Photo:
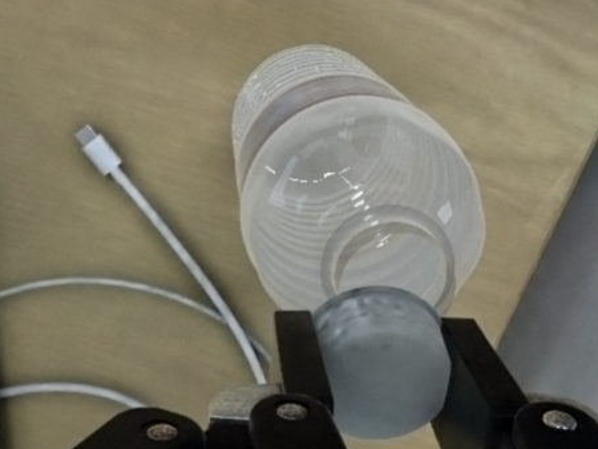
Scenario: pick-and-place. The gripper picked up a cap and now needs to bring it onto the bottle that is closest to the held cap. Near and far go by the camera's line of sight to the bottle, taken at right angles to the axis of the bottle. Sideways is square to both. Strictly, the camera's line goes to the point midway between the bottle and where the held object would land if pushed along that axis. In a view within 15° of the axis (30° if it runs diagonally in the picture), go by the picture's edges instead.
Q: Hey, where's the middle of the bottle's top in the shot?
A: [390, 275]
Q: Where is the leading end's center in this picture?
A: [371, 348]
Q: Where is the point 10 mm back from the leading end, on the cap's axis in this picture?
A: [379, 380]
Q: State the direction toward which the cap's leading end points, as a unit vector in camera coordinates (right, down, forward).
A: [-0.01, -0.49, 0.87]
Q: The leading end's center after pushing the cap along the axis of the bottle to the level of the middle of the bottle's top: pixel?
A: [349, 291]
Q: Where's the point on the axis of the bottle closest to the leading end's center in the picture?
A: [419, 330]
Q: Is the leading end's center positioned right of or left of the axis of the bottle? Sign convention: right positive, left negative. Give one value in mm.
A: -10
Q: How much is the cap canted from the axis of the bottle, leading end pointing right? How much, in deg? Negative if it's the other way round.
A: 5
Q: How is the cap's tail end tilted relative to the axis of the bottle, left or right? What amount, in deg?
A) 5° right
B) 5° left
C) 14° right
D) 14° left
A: B
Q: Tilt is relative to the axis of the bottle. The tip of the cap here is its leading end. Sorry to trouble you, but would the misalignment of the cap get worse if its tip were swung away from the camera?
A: No
